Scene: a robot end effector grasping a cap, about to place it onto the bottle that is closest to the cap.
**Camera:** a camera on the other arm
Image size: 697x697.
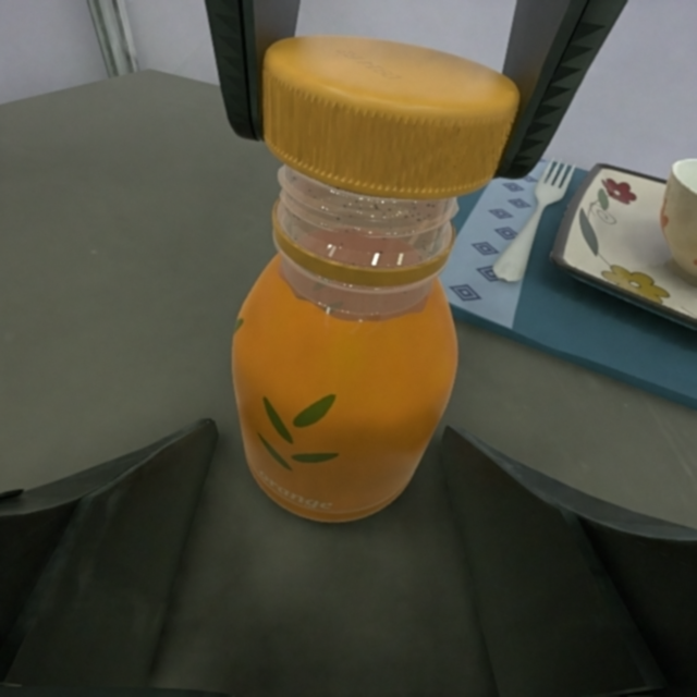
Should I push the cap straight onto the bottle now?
No. Shift the cap 0.9 mm left and 5.1 mm farther from the camera. Then slide it straight on.
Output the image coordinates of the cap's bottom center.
(381, 145)
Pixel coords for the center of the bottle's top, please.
(373, 160)
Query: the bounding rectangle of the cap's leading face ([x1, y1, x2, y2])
[265, 106, 494, 200]
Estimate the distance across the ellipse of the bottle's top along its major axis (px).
180
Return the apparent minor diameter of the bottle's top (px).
68
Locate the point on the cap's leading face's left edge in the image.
(267, 126)
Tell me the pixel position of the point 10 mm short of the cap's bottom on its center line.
(392, 78)
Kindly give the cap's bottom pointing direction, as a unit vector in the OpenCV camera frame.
[-0.12, 0.68, 0.73]
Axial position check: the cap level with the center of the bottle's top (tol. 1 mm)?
No
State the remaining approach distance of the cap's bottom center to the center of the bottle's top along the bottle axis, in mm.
4.6 mm
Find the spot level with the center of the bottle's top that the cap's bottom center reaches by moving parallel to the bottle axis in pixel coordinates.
(376, 171)
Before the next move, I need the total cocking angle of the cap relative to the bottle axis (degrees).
1
